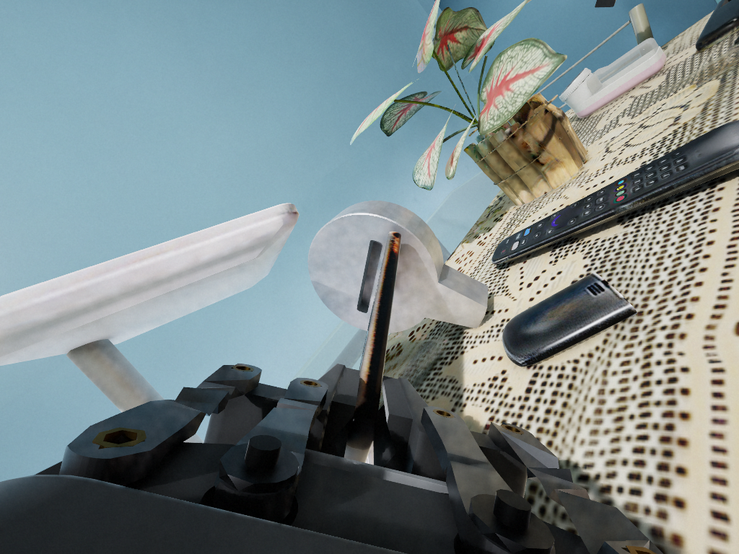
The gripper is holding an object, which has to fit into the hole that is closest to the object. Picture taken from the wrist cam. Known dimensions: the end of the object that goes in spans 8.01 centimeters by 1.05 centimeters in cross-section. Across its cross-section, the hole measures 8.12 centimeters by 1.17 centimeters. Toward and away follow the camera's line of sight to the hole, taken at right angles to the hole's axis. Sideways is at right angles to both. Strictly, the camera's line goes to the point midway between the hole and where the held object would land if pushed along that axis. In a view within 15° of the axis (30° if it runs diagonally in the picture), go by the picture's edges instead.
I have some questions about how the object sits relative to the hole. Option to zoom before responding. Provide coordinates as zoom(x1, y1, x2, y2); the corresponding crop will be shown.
zoom(100, 80, 520, 500)
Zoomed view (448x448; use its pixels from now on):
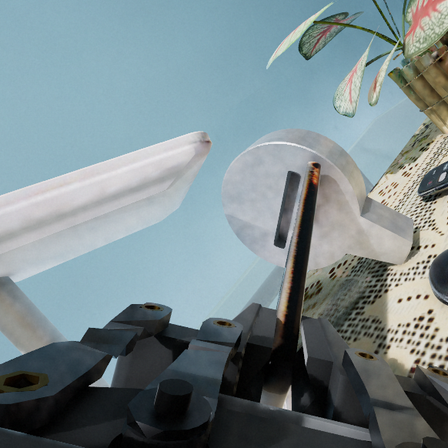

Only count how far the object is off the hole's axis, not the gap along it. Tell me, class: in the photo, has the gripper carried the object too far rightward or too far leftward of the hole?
It has carried it too far rightward.

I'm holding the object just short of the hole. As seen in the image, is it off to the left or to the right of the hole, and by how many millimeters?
To the right, 8 mm

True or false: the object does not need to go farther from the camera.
False

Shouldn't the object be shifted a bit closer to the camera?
No

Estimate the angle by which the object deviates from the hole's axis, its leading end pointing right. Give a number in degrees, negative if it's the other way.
-12

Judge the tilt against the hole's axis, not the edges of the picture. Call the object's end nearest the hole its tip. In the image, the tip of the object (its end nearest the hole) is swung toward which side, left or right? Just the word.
left
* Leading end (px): (305, 199)
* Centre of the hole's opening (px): (286, 212)
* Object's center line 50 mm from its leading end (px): (298, 240)
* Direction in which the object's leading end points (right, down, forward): [0.15, -0.59, 0.79]
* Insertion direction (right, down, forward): [0.33, -0.49, 0.81]
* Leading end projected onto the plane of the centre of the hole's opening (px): (307, 197)
